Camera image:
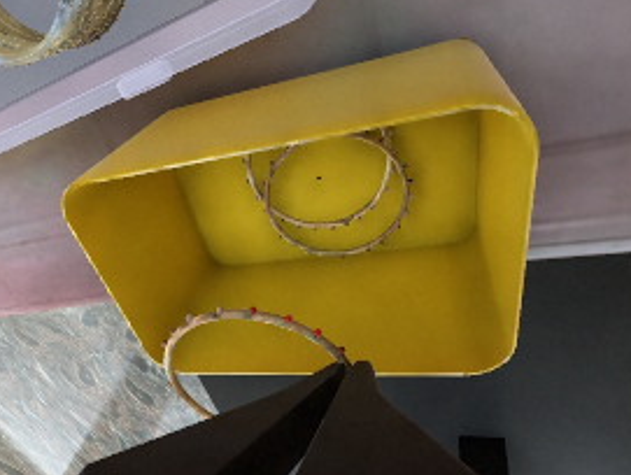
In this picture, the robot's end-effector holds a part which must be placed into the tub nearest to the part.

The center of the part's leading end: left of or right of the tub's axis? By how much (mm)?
right, 3.4 mm

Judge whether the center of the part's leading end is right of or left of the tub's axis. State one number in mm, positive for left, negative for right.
-3.4

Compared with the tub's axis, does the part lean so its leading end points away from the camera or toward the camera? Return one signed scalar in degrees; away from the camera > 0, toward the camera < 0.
-1

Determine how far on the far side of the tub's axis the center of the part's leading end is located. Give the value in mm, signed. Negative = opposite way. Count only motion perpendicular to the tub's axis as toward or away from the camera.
11.5

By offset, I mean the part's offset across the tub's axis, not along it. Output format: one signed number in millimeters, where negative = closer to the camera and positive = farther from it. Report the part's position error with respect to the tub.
11.5

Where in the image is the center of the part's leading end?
[259, 381]

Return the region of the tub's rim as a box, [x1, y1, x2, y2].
[52, 93, 537, 372]

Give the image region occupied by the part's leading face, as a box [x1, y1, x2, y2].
[163, 303, 367, 440]

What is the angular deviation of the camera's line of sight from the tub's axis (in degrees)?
40 degrees

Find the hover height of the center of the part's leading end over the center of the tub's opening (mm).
29.7 mm

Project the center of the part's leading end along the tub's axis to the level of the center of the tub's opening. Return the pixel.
[282, 311]
